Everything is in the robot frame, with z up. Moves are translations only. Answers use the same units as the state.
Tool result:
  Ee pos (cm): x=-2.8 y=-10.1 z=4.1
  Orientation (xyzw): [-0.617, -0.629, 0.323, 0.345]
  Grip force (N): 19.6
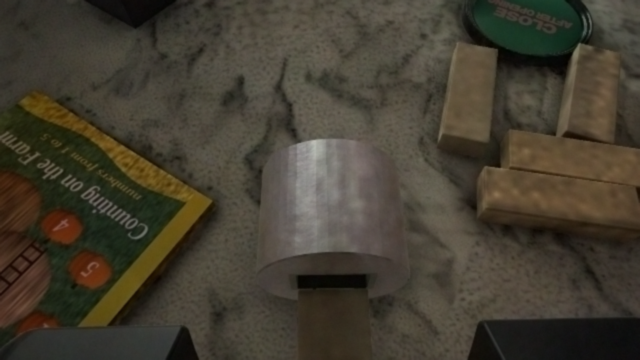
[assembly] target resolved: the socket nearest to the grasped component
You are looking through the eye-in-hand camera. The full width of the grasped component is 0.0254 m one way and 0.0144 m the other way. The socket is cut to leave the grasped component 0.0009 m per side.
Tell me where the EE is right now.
x=-2.8 y=-10.1 z=4.1
